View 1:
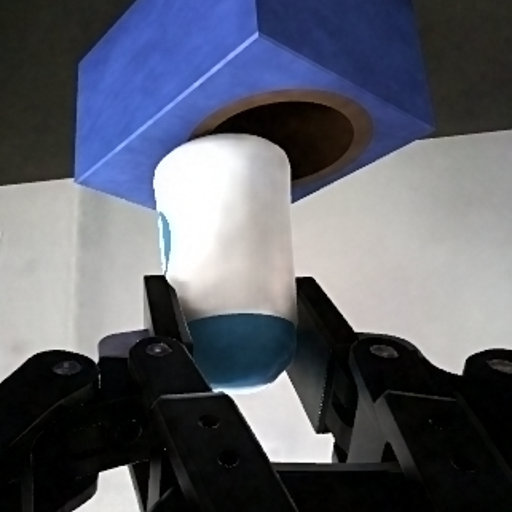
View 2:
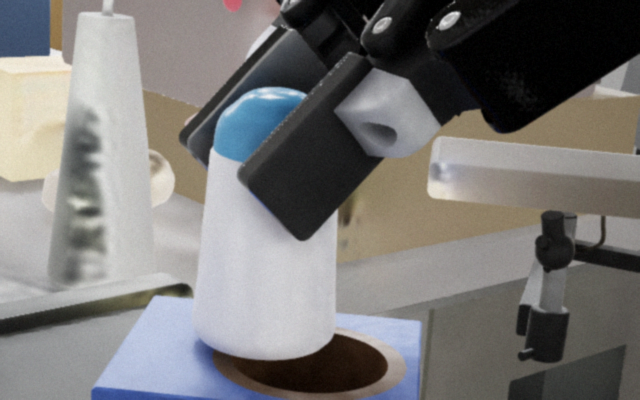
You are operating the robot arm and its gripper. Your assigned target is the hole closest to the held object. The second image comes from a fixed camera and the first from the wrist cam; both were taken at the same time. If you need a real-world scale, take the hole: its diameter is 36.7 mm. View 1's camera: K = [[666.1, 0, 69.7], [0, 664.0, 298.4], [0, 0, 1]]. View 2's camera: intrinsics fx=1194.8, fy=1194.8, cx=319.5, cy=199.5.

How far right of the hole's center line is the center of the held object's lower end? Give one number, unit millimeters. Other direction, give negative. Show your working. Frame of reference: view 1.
Leading end at [219, 166], hole at [275, 146]
Gap along the axis ≈ 2.0 mm
Pushed straight in, it lands at [219, 159]
Its miss has a component of 57.0 px left
Scale that way ≈ 4.04 px/mm
Offset = 57.0 / 4.04 = 14.1 mm
=> -14.1
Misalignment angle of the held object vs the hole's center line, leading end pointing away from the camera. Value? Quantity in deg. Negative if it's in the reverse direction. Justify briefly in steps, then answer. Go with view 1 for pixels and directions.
If it were straight, the held object would be seen about 58° from end-on
It's seen about 59° from end-on
Its tail end leans 59 - 58 = 1° away from the camera, so its leading end points towards the camera
=> -1
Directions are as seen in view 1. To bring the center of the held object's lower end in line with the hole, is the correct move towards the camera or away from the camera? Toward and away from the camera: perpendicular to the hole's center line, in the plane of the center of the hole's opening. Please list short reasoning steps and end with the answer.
View 1: leading end at [219, 166], hole at [275, 146]
View 2: leading end at [262, 334], hole at [309, 359]
Let g be the gap along the axis, d the offset away from view 1's camera, and s the offset to the right in view 1
s ≈ -14.1 mm
In view 1 it looks 2.8 mm out along the axis: 0.84 g + 0.54 d + 0.03 s = 2.8
In view 2 it looks 5.2 mm out along the axis: 0.92 g - 0.27 d - 0.29 s = 5.2
Solving: g = 2.0 mm, d = 2.8 mm
=> Towards
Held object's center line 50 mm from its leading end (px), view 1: [234, 349]
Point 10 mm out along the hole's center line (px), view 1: [278, 181]
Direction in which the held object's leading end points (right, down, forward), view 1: [0.01, -0.94, 0.35]
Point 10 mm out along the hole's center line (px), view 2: [312, 319]
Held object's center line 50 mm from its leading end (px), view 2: [276, 132]
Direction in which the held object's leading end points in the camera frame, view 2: [-0.08, 0.95, 0.29]
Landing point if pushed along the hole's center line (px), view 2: [262, 342]
